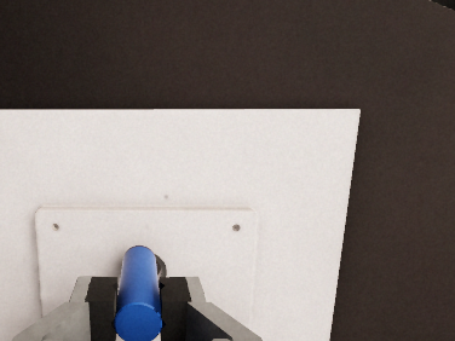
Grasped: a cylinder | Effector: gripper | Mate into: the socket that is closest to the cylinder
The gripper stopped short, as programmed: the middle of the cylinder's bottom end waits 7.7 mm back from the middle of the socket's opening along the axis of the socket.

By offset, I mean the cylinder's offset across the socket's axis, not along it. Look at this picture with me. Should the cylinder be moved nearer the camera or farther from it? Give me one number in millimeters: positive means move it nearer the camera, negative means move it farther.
-9.6 mm
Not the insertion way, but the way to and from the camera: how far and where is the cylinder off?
9.6 mm too close to the camera
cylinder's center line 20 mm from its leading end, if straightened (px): (138, 279)
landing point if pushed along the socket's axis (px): (139, 253)
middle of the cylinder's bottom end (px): (139, 260)
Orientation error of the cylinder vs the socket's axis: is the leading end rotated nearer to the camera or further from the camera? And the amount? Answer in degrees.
1° nearer
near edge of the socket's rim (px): (145, 256)
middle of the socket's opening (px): (145, 271)
